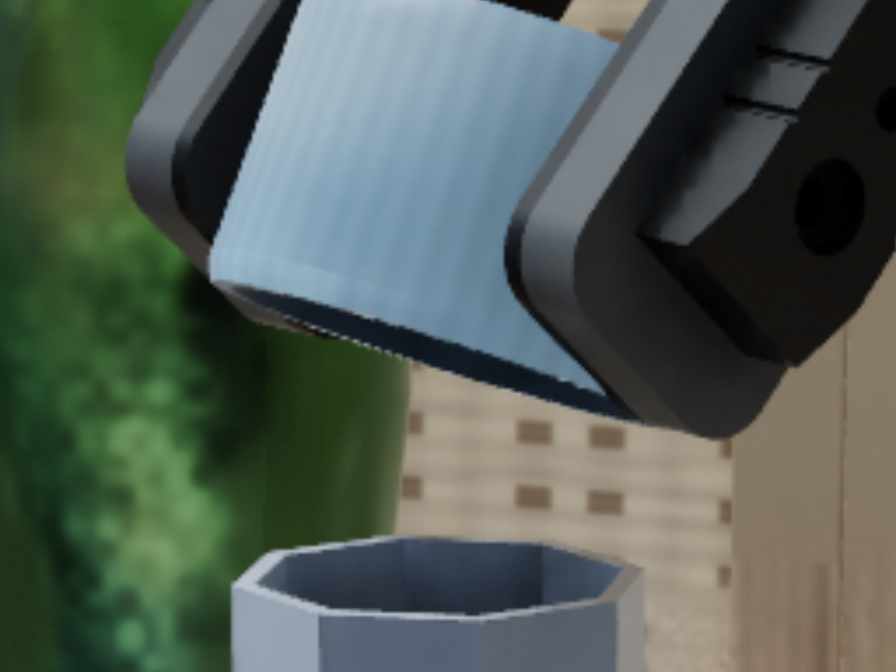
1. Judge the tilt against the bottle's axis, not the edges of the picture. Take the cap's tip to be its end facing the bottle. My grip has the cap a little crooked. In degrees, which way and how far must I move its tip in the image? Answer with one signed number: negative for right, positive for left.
-18°

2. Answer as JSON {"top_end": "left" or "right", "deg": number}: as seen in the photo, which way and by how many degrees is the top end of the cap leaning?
{"top_end": "right", "deg": 18}

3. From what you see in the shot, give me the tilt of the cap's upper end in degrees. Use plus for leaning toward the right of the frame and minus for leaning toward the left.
18°

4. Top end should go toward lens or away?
toward
